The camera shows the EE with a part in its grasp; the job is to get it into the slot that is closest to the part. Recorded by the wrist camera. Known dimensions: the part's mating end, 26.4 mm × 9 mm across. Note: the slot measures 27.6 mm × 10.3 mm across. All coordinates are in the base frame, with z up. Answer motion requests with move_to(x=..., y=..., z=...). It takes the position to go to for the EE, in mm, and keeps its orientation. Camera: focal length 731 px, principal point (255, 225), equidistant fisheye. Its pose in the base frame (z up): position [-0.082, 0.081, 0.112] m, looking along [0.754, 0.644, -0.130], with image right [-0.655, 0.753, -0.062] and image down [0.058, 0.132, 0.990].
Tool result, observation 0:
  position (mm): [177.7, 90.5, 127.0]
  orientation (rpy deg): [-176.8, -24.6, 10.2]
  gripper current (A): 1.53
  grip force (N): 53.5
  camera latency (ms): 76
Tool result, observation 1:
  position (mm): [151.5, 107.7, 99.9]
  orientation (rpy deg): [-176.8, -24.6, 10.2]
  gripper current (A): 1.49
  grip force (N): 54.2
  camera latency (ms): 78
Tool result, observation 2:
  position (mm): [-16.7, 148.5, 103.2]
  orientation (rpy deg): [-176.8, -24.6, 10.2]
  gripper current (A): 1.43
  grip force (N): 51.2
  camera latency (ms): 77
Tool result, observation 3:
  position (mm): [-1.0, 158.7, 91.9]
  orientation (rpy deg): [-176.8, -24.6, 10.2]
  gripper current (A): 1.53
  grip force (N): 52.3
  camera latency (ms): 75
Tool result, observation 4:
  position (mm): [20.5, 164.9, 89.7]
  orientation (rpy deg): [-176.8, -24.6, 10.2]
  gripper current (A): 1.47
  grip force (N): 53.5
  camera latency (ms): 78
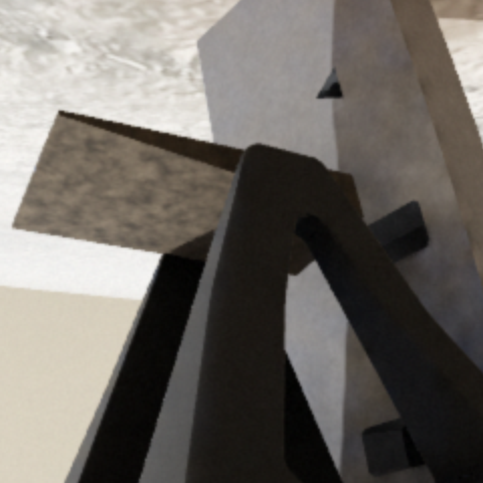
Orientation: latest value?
[-176.8, -24.6, 10.2]
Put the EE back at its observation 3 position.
move_to(x=-1.0, y=158.7, z=91.9)
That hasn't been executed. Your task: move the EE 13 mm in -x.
move_to(x=7.5, y=164.9, z=89.7)
